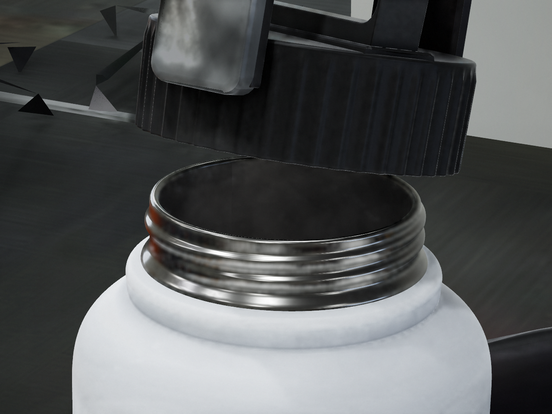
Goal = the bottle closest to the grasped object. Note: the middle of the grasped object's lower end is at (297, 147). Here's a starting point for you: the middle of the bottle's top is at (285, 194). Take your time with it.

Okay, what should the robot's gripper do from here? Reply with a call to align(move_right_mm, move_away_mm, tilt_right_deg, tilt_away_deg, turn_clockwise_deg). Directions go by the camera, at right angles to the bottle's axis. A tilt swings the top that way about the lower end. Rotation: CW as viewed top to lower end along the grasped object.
align(-2.2, 1.6, -7, -12, 0)
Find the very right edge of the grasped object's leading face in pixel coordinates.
(459, 172)
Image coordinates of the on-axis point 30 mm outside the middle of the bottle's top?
(288, 57)
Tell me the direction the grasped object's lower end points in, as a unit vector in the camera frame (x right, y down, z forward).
[-0.15, 0.98, 0.13]
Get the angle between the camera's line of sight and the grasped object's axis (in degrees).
84°
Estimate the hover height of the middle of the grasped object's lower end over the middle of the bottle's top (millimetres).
10.9 mm
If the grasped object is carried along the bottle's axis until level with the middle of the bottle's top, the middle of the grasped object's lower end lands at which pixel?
(295, 197)
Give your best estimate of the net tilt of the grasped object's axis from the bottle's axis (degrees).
14°
